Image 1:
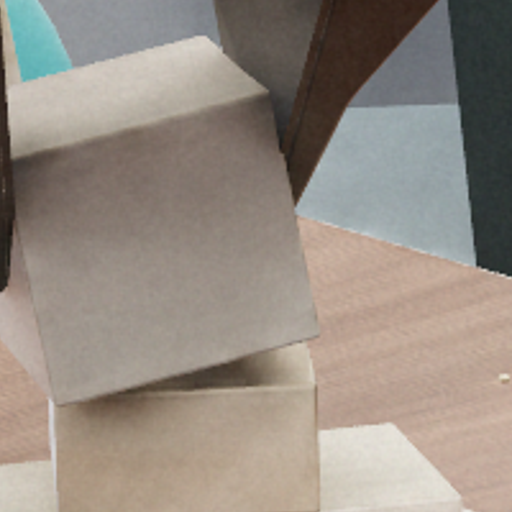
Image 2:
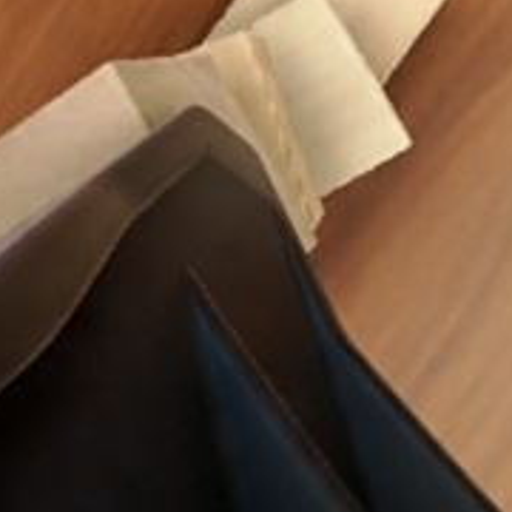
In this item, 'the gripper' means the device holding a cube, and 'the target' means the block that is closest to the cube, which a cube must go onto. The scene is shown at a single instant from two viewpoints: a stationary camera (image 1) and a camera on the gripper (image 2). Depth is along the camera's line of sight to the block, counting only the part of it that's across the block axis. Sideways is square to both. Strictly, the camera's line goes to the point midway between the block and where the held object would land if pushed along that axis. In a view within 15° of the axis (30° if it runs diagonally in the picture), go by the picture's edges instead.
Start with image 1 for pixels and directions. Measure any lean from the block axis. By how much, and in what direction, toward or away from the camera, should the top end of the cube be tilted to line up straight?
2° away from the camera

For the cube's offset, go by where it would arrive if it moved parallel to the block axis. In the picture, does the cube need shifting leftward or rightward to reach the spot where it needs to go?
It needs shifting rightward.

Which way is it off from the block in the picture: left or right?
Left

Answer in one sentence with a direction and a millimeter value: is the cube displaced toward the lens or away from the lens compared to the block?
It is displaced 4 mm toward the lens.

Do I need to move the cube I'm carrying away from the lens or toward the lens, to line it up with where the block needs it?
I need to move it away from the lens.

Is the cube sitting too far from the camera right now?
No

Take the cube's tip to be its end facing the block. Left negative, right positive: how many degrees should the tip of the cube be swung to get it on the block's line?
-9°

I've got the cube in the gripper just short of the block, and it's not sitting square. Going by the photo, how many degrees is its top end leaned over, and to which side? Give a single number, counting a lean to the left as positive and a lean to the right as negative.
9°
